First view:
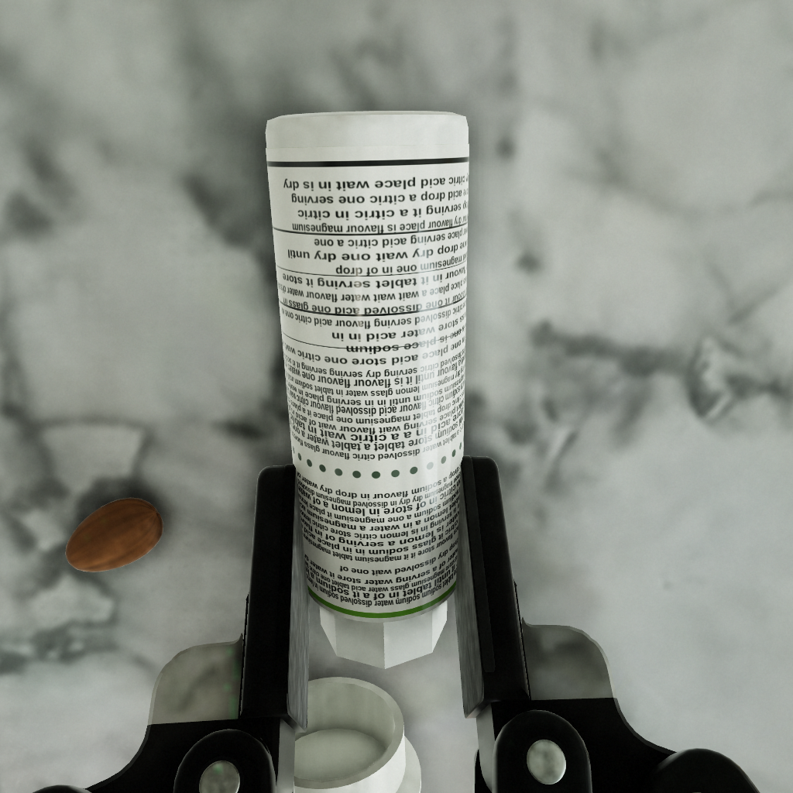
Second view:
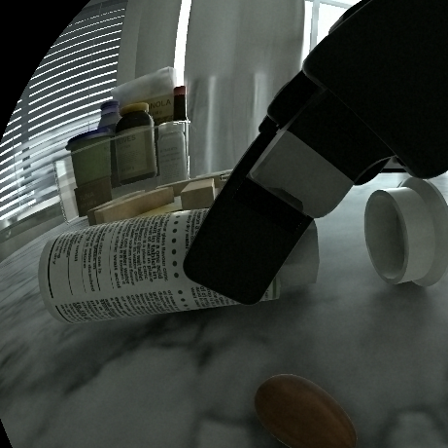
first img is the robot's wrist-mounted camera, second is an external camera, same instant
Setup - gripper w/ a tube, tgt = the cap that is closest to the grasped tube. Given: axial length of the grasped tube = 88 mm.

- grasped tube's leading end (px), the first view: [383, 622]
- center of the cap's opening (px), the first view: [329, 726]
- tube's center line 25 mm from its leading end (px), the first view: [380, 507]
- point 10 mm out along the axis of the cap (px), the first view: [327, 681]
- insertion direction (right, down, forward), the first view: [0.02, 0.97, 0.25]
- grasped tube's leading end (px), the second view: [309, 246]
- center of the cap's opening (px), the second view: [383, 237]
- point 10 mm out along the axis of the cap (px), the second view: [351, 242]
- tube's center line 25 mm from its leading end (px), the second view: [229, 254]
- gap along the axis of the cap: 20 mm
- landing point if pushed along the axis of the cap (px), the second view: [368, 236]
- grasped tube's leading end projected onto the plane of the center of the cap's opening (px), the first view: [386, 711]
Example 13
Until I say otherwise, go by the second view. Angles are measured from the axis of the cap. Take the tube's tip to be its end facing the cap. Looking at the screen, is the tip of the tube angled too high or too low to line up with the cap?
Too low
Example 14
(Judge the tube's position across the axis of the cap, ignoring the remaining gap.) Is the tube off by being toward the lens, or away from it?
Away from the lens, 11 mm.
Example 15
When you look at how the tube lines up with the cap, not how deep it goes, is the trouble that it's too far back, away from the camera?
Yes
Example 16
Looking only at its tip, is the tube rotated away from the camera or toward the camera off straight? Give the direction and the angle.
Away from the camera, 3°
